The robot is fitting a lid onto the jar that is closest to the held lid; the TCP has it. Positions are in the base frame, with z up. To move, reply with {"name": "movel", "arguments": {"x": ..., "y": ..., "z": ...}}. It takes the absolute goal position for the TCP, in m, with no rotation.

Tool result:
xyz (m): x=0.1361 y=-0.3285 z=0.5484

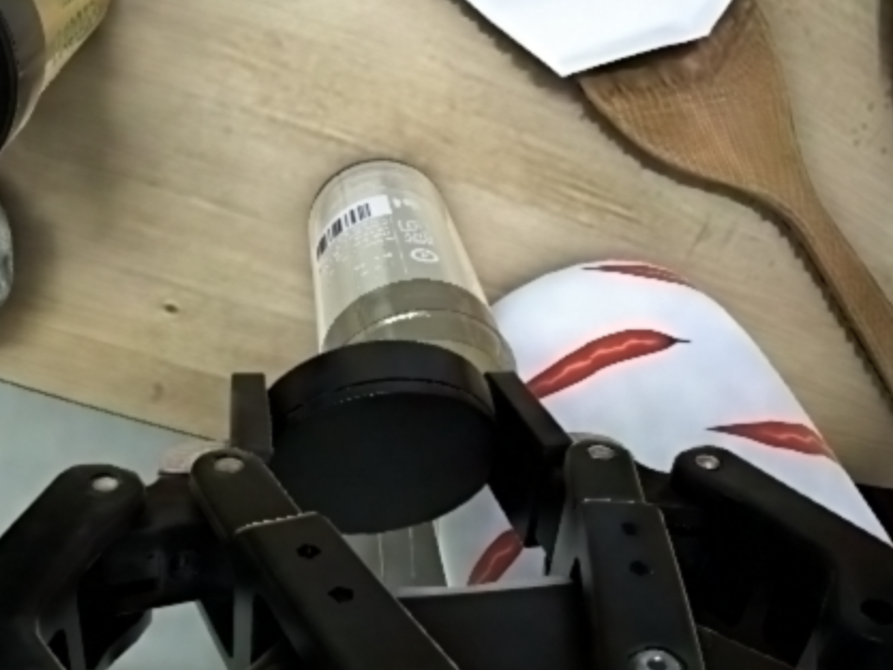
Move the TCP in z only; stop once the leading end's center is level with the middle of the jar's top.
{"name": "movel", "arguments": {"x": 0.1361, "y": -0.3285, "z": 0.5364}}
